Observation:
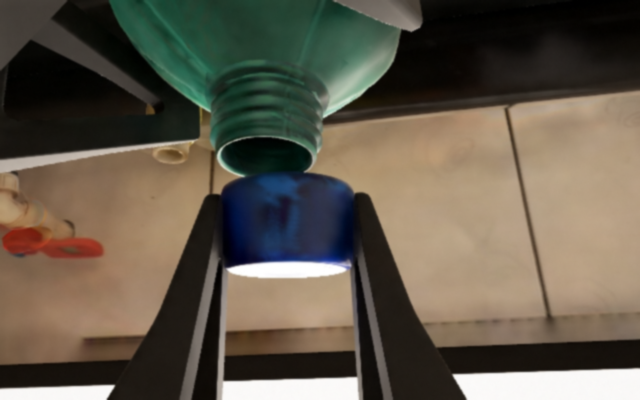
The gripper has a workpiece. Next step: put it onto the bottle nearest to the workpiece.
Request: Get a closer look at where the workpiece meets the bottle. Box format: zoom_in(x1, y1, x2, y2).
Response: zoom_in(160, 70, 410, 320)
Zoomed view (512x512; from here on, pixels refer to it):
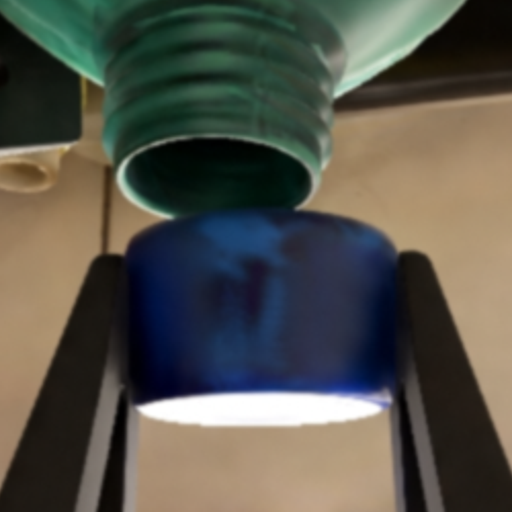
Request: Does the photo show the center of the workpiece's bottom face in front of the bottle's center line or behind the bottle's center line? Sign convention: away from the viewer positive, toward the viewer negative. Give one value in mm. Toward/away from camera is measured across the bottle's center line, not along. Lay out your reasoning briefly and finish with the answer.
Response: Leading end at (262, 252), bottle at (218, 183)
Gap along the axis ≈ 9.9 mm
Pushed straight on, it lands at (263, 182)
Its miss has a component of 2.1 px toward the viewer
Scale that way ≈ 3.42 px/mm
Offset = 2.1 / 3.42 = 0.6 mm
Final answer: -0.6
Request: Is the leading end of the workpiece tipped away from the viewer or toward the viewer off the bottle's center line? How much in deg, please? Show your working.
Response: Leading end at (262, 252)
20 mm back along its center line: (263, 409)
If it were straight, that would be at (262, 406)
The difference has a component of 3.7 px away from the viewer
At about 1.91 px/mm, that's 3.7 / 1.91 = 1.9 mm
Its rear end leans asin(1.9 / 20) = 5° that way, so its leading end points toward the viewer
Final answer: 5° toward
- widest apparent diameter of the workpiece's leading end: 274 px
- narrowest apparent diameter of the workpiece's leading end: 80 px
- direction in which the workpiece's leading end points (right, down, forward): [-0.02, -0.96, 0.28]
